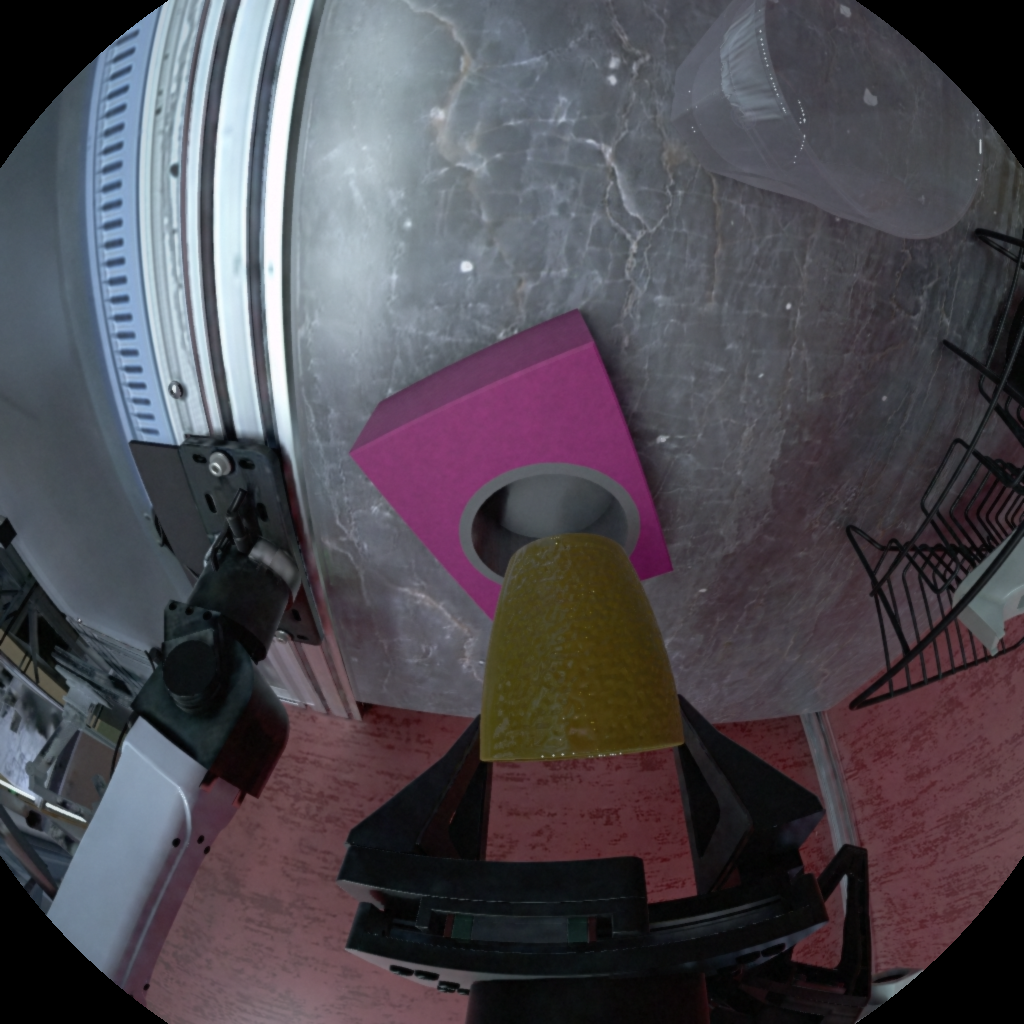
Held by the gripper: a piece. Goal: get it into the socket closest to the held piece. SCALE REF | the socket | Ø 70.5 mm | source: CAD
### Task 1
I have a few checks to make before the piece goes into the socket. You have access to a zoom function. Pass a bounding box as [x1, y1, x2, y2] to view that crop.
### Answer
[360, 330, 820, 790]
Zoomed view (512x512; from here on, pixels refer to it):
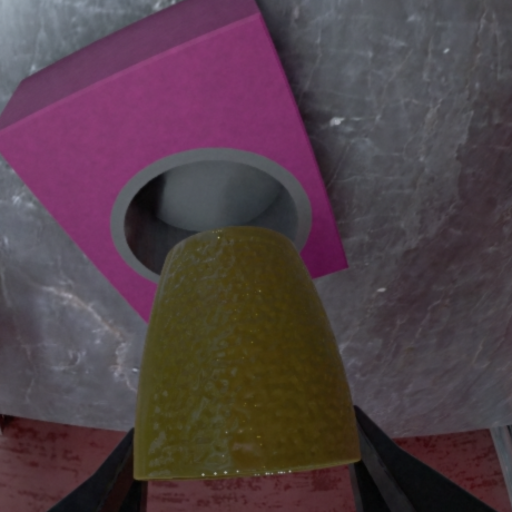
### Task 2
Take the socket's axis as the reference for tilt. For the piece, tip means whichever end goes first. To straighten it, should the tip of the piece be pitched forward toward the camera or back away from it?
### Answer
The tip should be pitched back away from the camera.
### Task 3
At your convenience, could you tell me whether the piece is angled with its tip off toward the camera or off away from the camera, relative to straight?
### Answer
Toward
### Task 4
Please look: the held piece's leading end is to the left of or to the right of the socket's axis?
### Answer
right
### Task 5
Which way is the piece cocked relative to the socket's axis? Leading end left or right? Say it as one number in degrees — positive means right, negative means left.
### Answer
-0.5
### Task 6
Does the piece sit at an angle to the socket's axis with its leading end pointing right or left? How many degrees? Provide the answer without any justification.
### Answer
0.5° left
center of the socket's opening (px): [211, 231]
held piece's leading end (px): [230, 258]
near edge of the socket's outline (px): [204, 160]
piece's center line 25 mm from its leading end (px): [236, 320]
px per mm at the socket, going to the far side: 1.8
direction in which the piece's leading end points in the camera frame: [-0.02, -0.82, 0.57]
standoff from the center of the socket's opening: 14.9 mm
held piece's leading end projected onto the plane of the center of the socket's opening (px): [228, 231]
